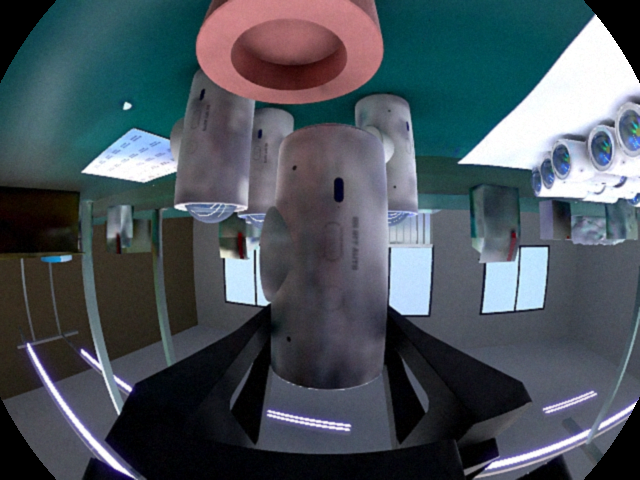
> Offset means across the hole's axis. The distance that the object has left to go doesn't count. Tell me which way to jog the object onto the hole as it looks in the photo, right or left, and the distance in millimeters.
Left, 20 millimeters

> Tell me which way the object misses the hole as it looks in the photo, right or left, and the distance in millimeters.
Right, 20 millimeters

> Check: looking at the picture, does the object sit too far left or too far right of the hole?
Too far right

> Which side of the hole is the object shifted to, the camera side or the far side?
The far side, 24 mm.

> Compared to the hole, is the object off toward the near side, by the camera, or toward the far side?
Toward the far side, 24 mm.

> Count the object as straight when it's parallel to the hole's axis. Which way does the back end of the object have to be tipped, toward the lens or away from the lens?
Away from the lens

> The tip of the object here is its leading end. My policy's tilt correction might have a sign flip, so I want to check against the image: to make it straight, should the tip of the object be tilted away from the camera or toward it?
The tip should be tilted toward the camera.

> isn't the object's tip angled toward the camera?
no

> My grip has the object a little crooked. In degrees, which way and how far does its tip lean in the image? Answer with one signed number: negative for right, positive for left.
-2°

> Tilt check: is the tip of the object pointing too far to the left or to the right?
right

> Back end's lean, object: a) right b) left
b
